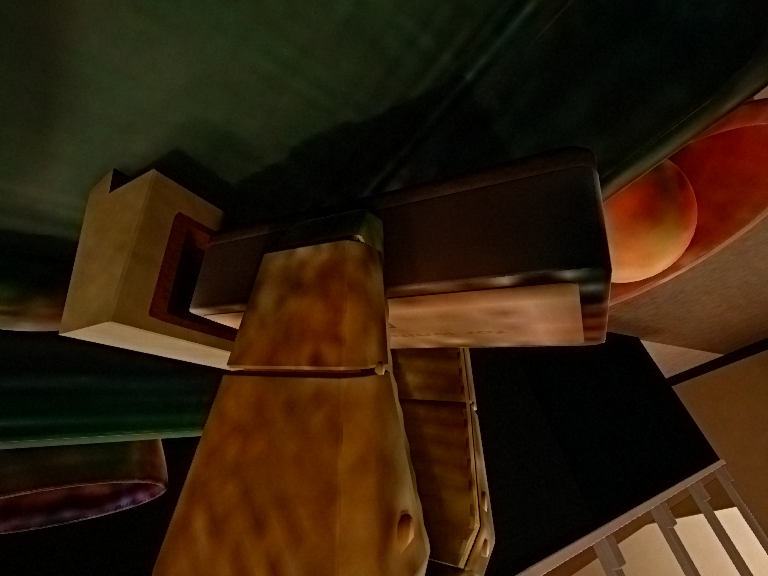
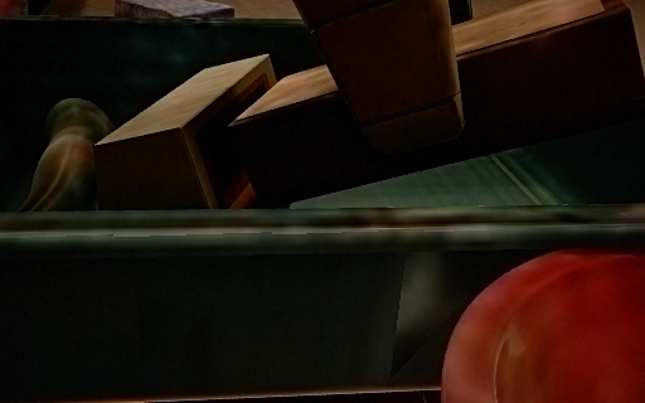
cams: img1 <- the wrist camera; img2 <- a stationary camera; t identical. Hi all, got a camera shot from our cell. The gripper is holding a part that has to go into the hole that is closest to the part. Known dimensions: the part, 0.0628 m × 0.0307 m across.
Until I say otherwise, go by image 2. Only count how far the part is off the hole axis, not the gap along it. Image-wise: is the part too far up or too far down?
Too far up
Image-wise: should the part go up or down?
Down
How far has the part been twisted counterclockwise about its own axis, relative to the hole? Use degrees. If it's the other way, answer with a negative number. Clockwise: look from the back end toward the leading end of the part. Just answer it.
0
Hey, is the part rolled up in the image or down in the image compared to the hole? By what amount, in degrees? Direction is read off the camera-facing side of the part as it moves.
0°
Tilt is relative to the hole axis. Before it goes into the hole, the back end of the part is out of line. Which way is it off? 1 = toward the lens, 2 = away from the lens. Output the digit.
1
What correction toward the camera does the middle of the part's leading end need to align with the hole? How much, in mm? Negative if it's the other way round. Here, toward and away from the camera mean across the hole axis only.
+0.7
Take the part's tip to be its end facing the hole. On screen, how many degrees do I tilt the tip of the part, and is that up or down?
4°, up
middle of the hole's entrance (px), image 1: (250, 297)
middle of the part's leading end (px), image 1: (260, 299)
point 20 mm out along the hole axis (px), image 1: (285, 288)
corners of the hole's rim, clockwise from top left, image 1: (188, 224), (306, 286), (299, 353), (166, 313)
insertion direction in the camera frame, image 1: [-0.87, 0.18, 0.46]
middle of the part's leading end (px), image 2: (270, 138)
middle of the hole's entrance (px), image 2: (251, 152)
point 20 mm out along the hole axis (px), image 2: (302, 142)
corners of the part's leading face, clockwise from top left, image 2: (224, 127), (281, 77), (307, 147), (258, 210)
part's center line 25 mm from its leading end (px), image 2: (334, 121)
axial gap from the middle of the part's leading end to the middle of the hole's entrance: 8.1 mm
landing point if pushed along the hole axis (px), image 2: (250, 142)
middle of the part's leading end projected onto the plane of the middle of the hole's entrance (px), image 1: (246, 303)
